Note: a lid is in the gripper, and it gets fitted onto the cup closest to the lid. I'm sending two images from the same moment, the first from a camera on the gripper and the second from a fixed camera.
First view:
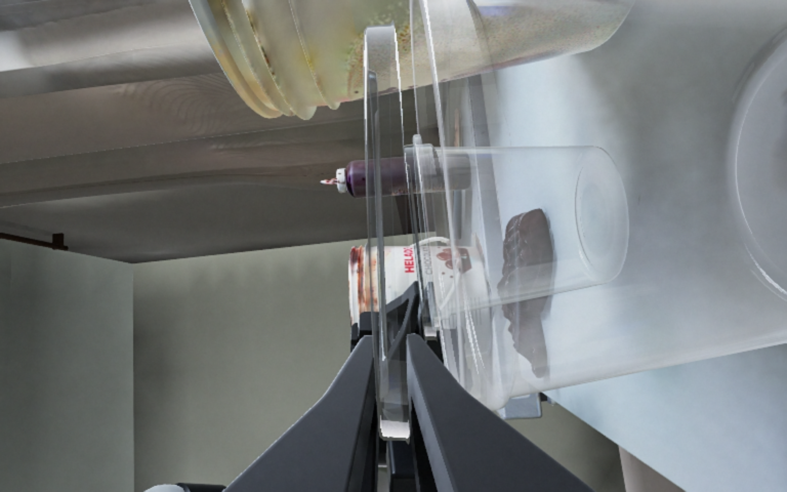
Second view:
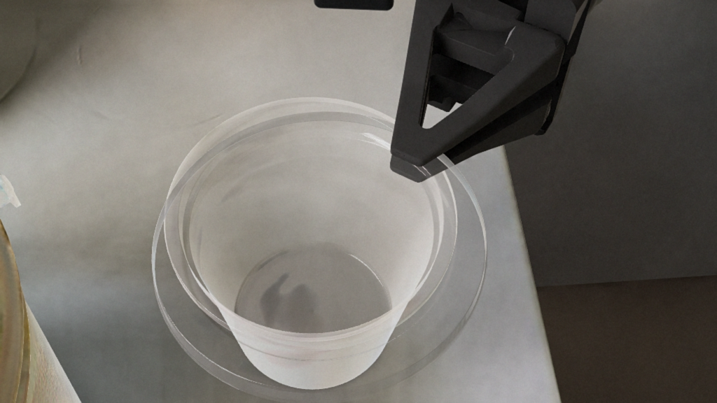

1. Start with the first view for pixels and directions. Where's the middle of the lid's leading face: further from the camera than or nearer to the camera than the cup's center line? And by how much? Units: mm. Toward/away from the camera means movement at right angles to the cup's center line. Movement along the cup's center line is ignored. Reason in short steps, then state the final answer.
The first view: leading end at (397, 234), cup at (431, 210)
The second view: leading end at (320, 243), cup at (312, 208)
Let g be the gap along the axis, d the offset away from the first view's camera, and s the offset downward in the first view
s ≈ 6.2 mm
In the first view it looks 11.8 mm out along the axis: 1.0 g + 0.05 d = 11.8
In the second view it looks -13.4 mm out along the axis: 0.52 g - 0.84 d - 0.13 s = -13.4
Solving: g = 10.7 mm, d = 21.6 mm
Answer: 21.6 mm further

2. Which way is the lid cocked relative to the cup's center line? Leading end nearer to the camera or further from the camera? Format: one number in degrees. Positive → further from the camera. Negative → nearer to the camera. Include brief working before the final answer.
If it were straight, the lid would be seen about 92° from end-on
It's seen about 88° from end-on
Its back end leans 92 - 88 = 4° nearer to the camera, so its leading end points further from the camera
Answer: +4

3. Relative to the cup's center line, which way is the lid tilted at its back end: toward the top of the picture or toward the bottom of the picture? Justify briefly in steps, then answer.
Leading end at (397, 234)
10 mm back along its center line: (367, 235)
If it were straight, that would be at (367, 237)
The difference has a component of 2.2 px toward the top of the picture
At about 3.06 px/mm, that's 2.2 / 3.06 = 0.7 mm
Its back end leans asin(0.7 / 10) = 4° that way, so its leading end points toward the bottom of the picture
Answer: Up

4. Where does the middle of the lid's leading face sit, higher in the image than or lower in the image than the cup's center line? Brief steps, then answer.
Leading end at (397, 234), cup at (431, 210)
Gap along the axis ≈ 10.9 mm
Pushed straight on, it lands at (430, 231)
Its miss has a component of 20.6 px toward the bottom of the picture
Scale that way ≈ 3.31 px/mm
Offset = 20.6 / 3.31 = 6.2 mm
Answer: Lower
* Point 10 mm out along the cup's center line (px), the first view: (396, 214)
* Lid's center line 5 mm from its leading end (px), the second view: (319, 236)
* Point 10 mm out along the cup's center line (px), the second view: (312, 194)
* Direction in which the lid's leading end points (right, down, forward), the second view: [0.02, 0.59, 0.81]
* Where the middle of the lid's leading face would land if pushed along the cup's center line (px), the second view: (320, 256)

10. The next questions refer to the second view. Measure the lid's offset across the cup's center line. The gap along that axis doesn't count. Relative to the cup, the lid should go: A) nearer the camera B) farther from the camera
B

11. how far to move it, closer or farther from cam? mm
farther, 22.4 mm
